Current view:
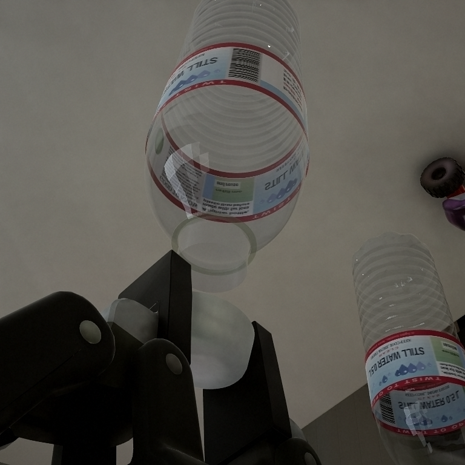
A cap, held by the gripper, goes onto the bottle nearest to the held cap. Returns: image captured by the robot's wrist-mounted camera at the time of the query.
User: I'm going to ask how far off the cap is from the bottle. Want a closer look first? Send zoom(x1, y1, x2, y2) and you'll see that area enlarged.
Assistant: zoom(120, 200, 320, 400)
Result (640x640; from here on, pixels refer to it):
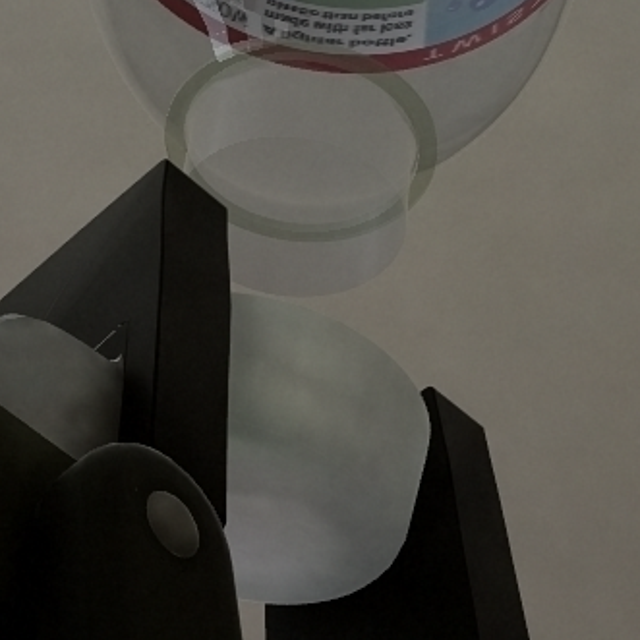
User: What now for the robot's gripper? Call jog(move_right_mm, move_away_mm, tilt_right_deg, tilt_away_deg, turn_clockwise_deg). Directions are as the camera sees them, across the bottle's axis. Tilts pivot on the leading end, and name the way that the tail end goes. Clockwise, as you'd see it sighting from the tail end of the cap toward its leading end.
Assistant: jog(0.3, 4.2, 7, -2, 0)
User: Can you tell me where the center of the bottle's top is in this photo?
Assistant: (291, 220)
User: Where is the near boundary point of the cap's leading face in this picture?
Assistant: (276, 294)
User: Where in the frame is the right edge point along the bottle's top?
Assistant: (407, 235)
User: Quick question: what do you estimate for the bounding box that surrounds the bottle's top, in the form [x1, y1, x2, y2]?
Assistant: [176, 137, 406, 296]
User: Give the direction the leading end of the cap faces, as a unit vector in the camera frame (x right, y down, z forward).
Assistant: [0.19, -0.68, 0.71]
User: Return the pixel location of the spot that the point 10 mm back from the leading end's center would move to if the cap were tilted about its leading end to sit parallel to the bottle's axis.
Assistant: (250, 501)
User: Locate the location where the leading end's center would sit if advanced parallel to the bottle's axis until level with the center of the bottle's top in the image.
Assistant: (291, 190)
